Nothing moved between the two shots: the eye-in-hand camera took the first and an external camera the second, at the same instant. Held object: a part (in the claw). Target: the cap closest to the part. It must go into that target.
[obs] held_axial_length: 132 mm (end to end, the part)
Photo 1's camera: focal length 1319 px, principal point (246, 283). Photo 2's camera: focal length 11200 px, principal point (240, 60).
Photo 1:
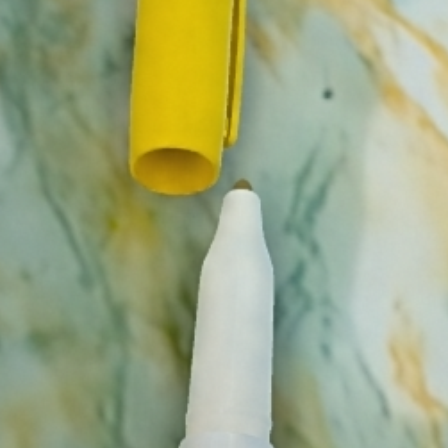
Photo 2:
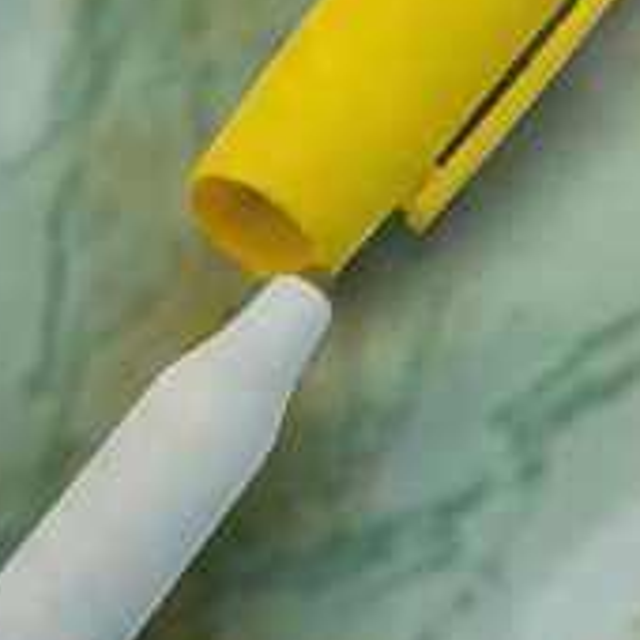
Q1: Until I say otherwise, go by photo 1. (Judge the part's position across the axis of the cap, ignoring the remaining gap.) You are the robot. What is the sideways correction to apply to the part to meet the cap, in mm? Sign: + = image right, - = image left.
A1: -8.0 mm
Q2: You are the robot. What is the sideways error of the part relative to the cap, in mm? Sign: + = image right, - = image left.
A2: +8.0 mm
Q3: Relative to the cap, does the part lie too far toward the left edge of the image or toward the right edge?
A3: It lies too far toward the right edge.
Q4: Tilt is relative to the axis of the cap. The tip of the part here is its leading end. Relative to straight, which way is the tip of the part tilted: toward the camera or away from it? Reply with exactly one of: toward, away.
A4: toward
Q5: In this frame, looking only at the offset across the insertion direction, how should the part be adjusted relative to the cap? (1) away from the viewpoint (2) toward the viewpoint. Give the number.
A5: 1
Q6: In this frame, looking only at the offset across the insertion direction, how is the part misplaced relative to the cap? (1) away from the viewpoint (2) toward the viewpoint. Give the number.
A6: 2
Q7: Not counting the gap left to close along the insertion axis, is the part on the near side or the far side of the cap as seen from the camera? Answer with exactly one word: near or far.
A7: near
